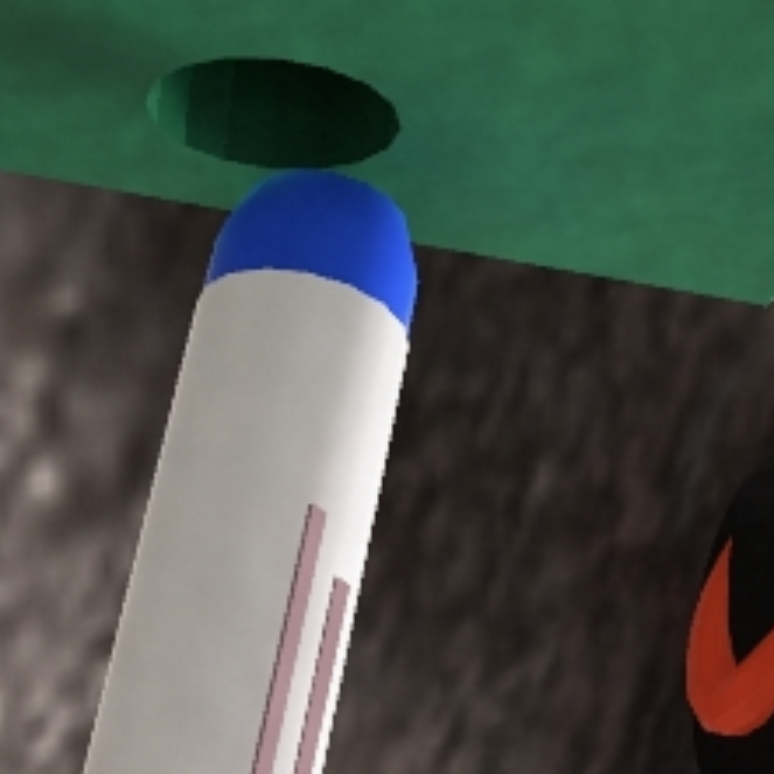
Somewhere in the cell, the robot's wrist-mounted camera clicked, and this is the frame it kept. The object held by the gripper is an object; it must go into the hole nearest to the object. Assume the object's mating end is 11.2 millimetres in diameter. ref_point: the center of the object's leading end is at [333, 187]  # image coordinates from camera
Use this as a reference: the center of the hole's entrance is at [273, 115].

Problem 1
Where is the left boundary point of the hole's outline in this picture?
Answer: [145, 102]

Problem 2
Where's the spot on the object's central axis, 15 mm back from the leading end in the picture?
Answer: [278, 431]

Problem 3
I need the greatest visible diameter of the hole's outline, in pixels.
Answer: 257

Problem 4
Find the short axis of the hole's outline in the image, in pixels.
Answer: 110

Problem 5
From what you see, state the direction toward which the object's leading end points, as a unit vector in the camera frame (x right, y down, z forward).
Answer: [0.19, -0.90, 0.40]

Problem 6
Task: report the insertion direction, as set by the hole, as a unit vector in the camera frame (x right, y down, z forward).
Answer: [0.09, -0.96, 0.28]

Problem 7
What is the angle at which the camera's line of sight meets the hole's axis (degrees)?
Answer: 65

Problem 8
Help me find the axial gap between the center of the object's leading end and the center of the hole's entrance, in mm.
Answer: 2.9

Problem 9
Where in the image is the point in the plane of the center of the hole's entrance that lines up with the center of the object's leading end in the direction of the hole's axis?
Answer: [337, 138]

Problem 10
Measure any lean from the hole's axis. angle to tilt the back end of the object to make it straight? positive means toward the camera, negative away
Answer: -8°

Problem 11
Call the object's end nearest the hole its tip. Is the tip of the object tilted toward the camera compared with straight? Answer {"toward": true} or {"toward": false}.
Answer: {"toward": false}

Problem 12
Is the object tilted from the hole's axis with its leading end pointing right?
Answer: Yes

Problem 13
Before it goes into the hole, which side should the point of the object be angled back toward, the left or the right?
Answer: It should be angled back toward the left.

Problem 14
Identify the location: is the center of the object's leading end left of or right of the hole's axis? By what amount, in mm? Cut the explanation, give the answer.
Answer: 3.6 mm right

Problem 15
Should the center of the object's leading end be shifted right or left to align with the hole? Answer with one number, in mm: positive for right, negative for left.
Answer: -3.6

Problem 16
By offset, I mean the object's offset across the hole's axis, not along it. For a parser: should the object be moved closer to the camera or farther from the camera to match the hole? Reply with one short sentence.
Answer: It should be moved closer to the camera.

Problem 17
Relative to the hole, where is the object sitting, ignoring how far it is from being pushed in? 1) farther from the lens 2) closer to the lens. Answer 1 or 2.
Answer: 1
